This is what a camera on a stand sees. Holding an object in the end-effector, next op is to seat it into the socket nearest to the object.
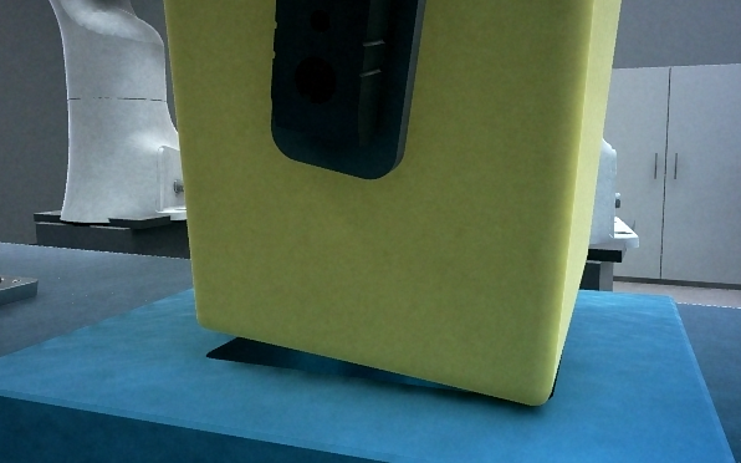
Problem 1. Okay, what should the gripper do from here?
Tilt the object's back end 12° farther from the camera, pivoting on its leading end. Twist it 2° counterclockwise, as seen from its back end. Move the object 5.9 mm farther from the camera. Then push it straight in.
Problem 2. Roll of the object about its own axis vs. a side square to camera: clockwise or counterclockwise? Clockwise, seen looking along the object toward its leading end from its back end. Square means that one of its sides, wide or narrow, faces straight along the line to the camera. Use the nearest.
Clockwise
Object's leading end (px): [416, 290]
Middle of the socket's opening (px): [415, 324]
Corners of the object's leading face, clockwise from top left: [195, 331], [346, 222], [586, 259], [545, 415]
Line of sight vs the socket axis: 73°
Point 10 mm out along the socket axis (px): [415, 284]
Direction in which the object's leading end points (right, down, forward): [-0.02, 0.94, 0.33]
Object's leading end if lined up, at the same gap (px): [415, 284]
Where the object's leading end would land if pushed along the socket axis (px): [416, 332]
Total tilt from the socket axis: 12°
